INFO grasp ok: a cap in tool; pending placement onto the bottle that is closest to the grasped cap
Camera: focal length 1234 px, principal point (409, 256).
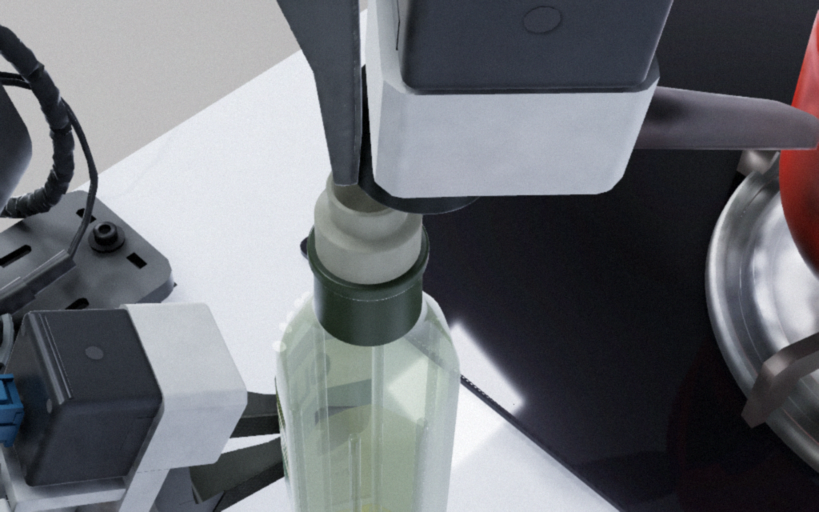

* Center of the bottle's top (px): (368, 184)
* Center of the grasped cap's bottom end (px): (422, 169)
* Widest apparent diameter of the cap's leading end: 140 px
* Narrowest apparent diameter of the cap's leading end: 89 px
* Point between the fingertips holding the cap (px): (421, 169)
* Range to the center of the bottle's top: 27.5 cm
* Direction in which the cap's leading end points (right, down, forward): [-0.04, 0.73, 0.69]
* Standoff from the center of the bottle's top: 7.9 mm

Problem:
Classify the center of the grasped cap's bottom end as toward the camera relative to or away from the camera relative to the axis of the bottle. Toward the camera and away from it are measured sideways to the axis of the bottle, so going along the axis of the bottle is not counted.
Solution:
Toward

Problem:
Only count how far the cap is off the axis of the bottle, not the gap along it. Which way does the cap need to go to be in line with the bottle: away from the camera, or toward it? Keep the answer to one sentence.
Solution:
It needs to go away from the camera.

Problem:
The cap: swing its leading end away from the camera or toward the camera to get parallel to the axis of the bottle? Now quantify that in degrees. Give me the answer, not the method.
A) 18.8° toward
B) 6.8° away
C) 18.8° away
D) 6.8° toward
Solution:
B

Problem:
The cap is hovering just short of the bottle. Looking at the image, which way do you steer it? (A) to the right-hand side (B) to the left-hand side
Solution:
B

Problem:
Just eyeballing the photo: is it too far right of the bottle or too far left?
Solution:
It's too far right.
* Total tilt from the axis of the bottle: 6.8°
